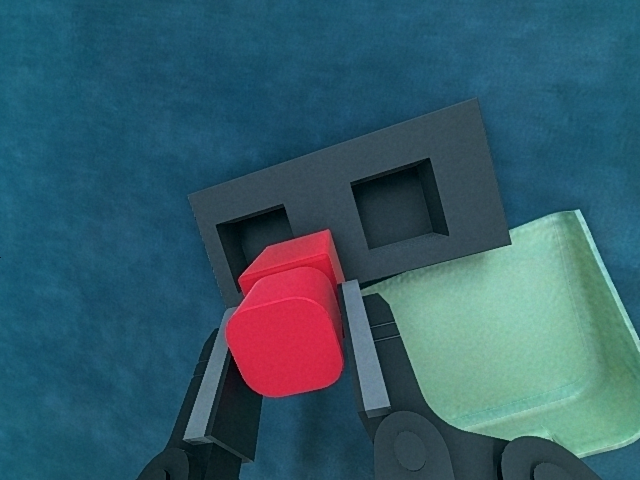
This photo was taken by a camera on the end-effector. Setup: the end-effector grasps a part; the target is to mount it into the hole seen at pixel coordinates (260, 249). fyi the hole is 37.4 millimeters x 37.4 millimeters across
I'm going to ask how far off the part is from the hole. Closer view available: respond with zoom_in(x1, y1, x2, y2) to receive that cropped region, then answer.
zoom_in(140, 140, 450, 450)
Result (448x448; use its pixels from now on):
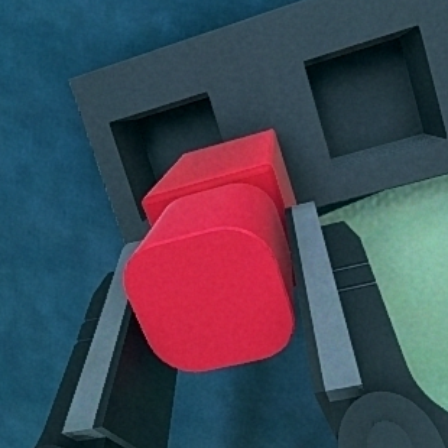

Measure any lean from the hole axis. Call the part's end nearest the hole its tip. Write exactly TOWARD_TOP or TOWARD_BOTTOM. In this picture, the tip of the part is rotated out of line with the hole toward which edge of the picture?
TOWARD_TOP

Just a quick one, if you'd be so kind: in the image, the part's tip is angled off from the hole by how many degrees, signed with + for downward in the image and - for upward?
-8°

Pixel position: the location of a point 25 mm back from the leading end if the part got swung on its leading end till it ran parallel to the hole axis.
(227, 207)

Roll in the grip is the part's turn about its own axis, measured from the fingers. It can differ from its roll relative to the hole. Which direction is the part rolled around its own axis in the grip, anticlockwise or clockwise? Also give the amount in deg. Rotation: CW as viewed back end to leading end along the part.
Anticlockwise, 1°

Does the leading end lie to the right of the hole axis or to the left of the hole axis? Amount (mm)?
Right, 24.7 mm

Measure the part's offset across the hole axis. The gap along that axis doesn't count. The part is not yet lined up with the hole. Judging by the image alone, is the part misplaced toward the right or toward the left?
Toward the right

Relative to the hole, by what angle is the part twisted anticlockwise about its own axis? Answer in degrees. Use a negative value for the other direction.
0

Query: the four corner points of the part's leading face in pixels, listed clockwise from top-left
(181, 154), (273, 127), (300, 215), (212, 237)

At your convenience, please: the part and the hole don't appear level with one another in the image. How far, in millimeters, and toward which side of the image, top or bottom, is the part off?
Toward the bottom, 7.9 mm

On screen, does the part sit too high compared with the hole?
No

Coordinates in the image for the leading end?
(241, 185)

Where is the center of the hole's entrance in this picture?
(173, 158)

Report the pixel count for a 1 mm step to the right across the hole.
2.8

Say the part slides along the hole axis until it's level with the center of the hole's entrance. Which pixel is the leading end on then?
(243, 182)

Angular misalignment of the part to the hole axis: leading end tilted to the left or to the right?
Left

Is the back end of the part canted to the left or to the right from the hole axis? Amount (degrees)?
Right, 3°

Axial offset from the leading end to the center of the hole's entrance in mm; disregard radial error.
4.1 mm

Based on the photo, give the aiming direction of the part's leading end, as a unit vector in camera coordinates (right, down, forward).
[0.05, -0.26, 0.97]

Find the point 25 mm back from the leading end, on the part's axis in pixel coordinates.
(232, 219)
